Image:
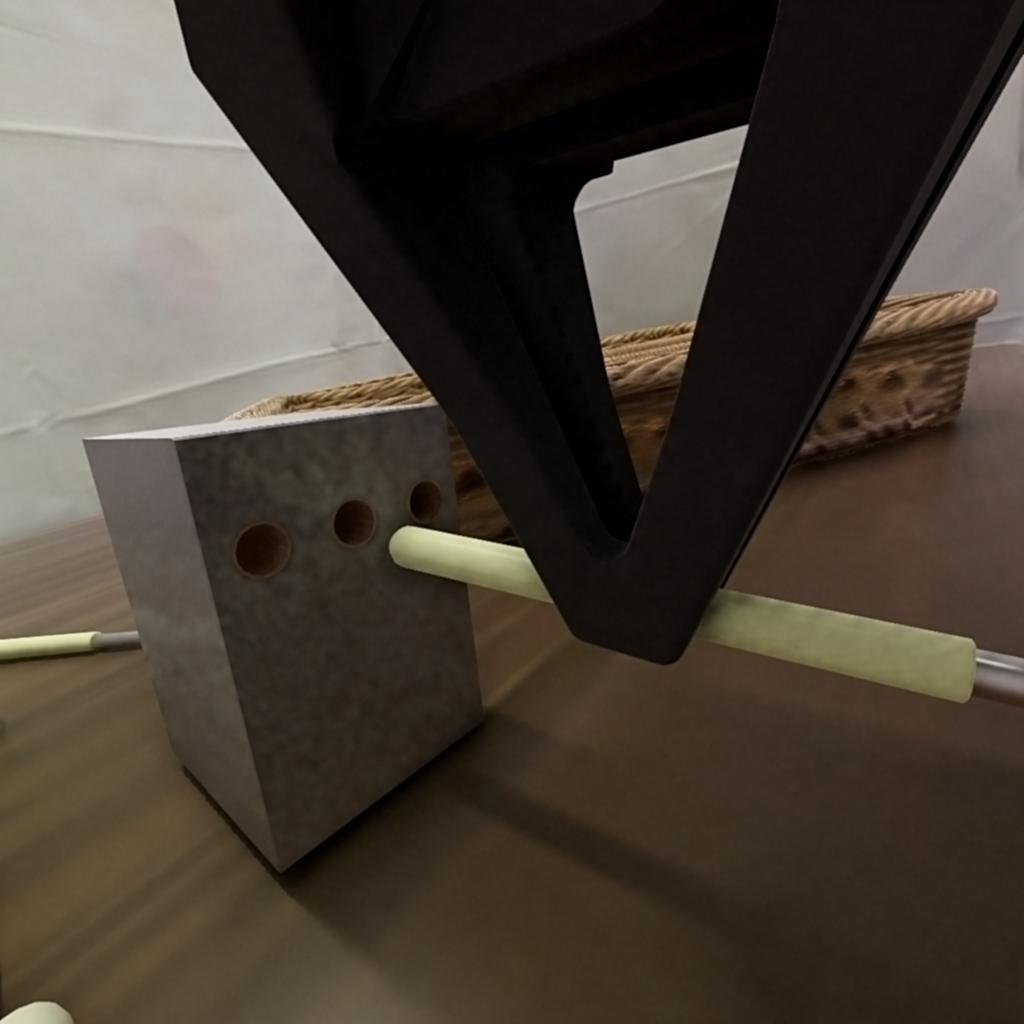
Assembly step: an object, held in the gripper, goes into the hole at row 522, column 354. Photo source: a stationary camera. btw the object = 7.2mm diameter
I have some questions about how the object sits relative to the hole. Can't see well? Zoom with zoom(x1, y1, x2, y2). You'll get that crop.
zoom(240, 450, 550, 760)
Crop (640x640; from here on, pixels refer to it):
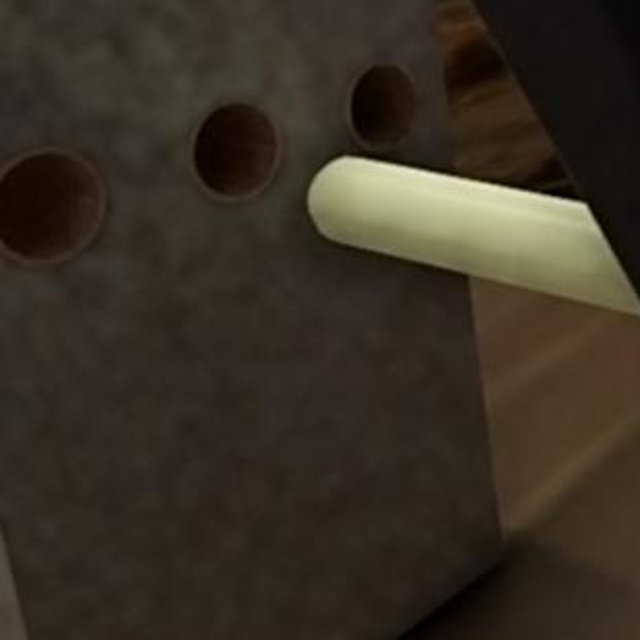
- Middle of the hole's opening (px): (236, 150)
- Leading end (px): (328, 195)
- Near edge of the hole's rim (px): (194, 141)
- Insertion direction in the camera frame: [-0.75, -0.09, 0.66]
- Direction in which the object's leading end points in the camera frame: [-0.81, -0.12, 0.57]
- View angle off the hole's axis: 32.9°
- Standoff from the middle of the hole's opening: 2.9 mm
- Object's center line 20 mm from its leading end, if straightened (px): (489, 228)
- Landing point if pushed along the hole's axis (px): (308, 191)

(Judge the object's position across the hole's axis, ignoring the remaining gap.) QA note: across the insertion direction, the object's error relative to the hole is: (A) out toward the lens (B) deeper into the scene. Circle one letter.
B

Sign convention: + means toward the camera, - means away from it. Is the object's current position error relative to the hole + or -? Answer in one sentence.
The error is -.

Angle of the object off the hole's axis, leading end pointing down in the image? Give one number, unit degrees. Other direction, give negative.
-0.7

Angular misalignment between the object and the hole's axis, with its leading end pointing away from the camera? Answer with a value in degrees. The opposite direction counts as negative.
-6.3

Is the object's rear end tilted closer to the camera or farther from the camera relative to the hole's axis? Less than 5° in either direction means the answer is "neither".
Farther
